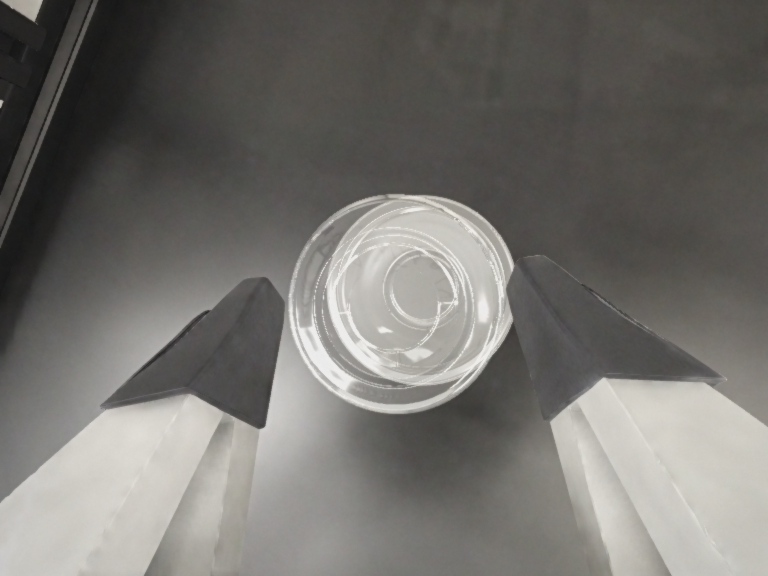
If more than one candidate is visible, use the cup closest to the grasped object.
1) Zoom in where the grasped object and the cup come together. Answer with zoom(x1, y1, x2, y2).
zoom(170, 0, 620, 450)
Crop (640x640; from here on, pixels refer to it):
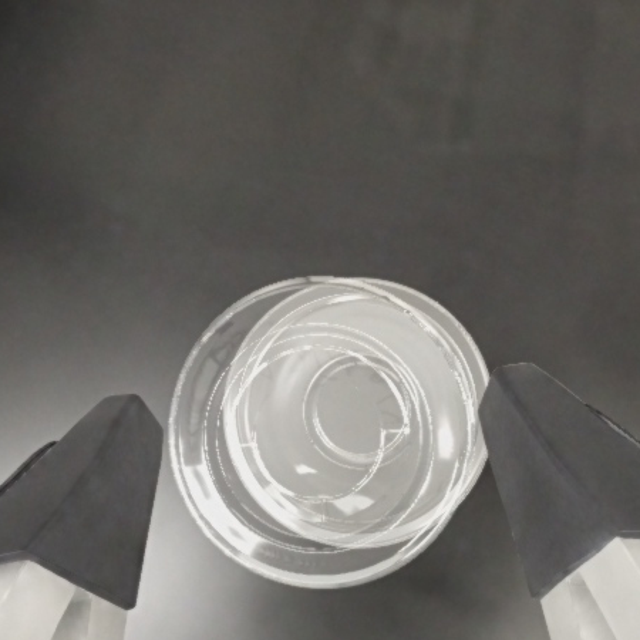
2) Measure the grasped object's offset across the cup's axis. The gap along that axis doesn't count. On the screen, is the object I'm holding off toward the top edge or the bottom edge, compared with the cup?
bottom
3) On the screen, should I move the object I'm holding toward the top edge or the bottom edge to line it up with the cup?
top
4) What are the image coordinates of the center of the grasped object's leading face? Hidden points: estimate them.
[318, 433]
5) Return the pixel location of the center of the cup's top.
[353, 413]
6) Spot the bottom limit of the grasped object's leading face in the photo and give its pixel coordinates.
[318, 587]
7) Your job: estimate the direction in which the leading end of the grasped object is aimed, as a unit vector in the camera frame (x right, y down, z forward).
[0.08, -0.03, 1.00]
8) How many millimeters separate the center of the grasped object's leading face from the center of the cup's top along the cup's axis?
Hard to tell from nearly end-on: about 0 to 11 mm. A side view would settle it.
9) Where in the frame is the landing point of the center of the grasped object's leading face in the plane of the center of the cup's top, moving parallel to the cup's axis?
[321, 431]
